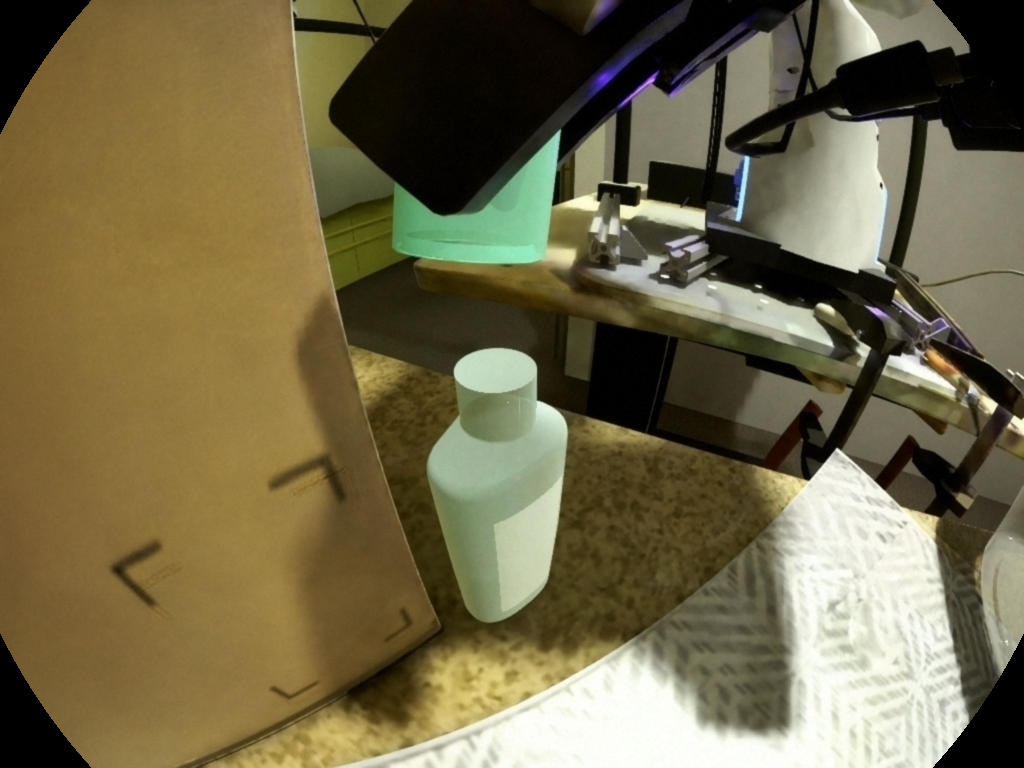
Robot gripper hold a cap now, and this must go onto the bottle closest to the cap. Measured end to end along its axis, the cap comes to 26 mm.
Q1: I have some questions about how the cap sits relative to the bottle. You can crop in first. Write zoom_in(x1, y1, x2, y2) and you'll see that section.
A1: zoom_in(180, 0, 700, 520)
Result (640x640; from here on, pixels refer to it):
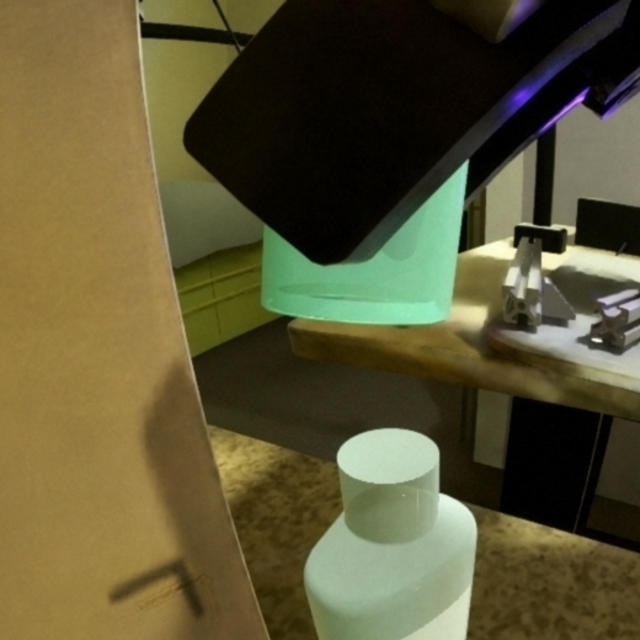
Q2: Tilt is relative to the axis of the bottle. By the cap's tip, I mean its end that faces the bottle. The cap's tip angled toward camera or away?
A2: toward
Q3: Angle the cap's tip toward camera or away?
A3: away
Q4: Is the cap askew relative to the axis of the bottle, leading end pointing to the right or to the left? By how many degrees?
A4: left, 7 deg
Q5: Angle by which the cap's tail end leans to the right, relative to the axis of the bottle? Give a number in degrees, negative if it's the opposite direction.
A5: +7
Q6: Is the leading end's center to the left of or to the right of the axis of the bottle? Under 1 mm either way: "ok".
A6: left
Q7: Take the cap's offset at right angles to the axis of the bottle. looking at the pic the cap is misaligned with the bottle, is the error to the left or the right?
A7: to the left
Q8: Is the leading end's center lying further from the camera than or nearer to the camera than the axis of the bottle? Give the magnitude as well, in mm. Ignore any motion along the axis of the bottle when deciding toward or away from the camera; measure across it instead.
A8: nearer, 13.0 mm
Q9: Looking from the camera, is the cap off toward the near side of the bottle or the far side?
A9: Near side
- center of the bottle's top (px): (388, 453)
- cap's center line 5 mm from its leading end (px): (358, 267)
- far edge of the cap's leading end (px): (355, 297)
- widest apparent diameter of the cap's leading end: 187 px
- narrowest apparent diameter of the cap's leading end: 28 px
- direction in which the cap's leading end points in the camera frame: [-0.10, 0.88, 0.46]
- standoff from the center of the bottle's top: 29.0 mm
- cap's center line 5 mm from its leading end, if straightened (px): (353, 268)
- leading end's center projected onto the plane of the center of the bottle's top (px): (368, 501)
